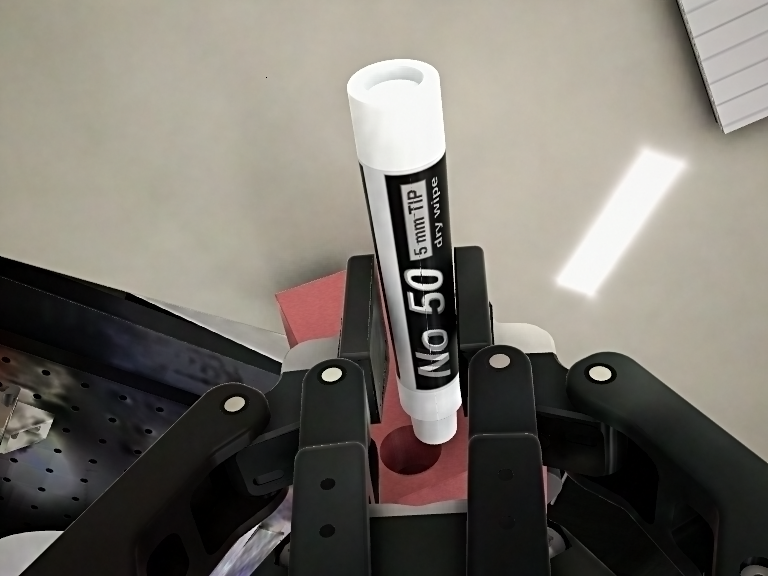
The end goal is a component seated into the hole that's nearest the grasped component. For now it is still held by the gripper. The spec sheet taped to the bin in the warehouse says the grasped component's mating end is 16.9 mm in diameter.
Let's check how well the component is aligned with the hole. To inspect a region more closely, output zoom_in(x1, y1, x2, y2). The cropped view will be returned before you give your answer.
zoom_in(260, 170, 590, 500)
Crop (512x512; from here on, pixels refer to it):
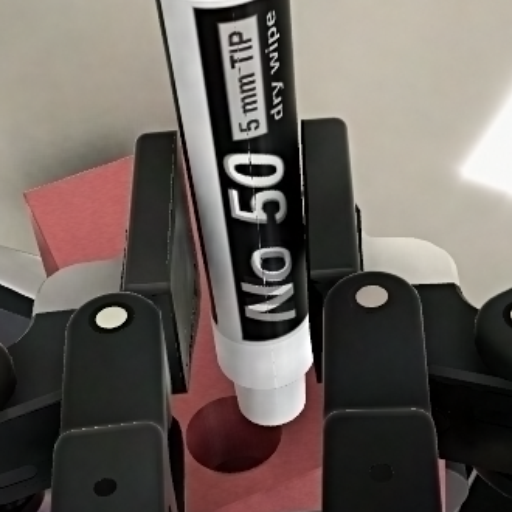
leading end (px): x=271, y=398
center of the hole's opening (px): x=233, y=433
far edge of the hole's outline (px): x=228, y=396
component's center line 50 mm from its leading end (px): x=246, y=187
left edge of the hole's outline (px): x=185, y=440
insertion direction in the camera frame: [0.13, 0.76, 0.64]
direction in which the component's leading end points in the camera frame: [0.12, 0.76, 0.64]
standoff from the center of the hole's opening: 12 mm
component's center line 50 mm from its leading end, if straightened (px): x=242, y=186
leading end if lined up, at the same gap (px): x=226, y=392
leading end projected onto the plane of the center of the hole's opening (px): x=277, y=439
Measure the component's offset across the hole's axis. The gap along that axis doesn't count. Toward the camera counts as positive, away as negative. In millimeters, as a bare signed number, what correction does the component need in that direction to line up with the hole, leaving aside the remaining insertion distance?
-3
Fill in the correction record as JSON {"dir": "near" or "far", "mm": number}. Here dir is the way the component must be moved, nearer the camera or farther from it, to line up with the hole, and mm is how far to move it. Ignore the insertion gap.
{"dir": "far", "mm": 3}
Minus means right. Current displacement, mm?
-8 mm
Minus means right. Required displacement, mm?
8 mm
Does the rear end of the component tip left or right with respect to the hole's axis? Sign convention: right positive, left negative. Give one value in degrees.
+1
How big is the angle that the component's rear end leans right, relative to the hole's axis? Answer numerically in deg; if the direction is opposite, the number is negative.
+1
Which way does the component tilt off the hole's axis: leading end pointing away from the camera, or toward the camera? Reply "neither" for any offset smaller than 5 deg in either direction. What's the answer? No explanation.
neither
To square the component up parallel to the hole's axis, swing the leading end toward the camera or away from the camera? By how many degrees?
0 deg
